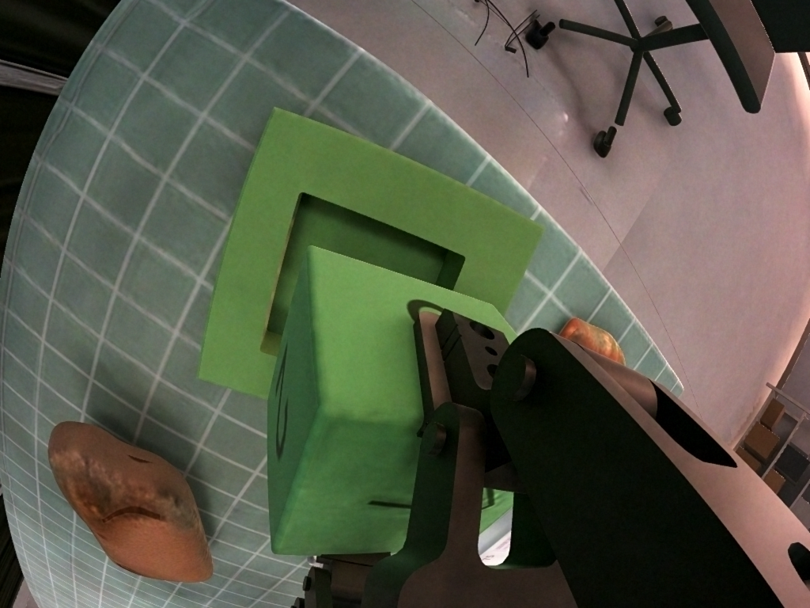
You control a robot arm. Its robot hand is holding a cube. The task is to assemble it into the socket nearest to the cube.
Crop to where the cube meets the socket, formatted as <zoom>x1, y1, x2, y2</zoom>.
<zoom>100, 110, 570, 580</zoom>
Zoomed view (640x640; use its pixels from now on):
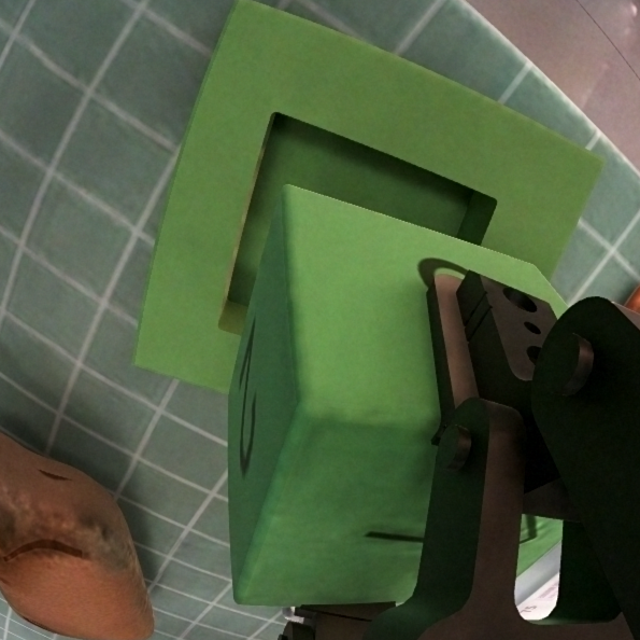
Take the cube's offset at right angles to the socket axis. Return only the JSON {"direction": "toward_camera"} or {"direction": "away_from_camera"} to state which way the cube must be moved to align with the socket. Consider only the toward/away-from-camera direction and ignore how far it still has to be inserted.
{"direction": "toward_camera"}
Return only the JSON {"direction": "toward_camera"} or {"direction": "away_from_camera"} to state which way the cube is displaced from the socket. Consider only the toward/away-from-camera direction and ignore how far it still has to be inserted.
{"direction": "away_from_camera"}
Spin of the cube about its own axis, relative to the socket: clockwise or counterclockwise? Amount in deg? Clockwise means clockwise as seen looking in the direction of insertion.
0.0°
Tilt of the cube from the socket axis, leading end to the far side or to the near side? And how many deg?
near side, 12.8°
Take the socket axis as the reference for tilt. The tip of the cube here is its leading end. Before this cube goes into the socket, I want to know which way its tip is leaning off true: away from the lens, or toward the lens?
Toward the lens
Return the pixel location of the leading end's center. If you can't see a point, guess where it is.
(376, 332)
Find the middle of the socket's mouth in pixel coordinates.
(353, 263)
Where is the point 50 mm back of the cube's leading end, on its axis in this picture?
(425, 487)
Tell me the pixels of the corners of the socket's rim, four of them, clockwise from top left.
(274, 111), (506, 202), (420, 384), (206, 325)
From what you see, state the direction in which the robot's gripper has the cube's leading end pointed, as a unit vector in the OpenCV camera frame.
[-0.26, -0.53, 0.81]
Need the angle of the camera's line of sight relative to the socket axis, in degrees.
20.7°
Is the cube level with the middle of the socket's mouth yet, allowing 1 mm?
no
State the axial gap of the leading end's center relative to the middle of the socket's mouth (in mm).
29.8 mm
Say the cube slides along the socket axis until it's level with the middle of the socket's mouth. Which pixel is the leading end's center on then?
(363, 289)
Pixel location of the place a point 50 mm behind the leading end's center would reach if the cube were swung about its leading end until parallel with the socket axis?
(414, 455)
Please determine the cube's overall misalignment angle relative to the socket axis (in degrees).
12.8°
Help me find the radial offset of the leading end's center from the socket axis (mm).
9.6 mm
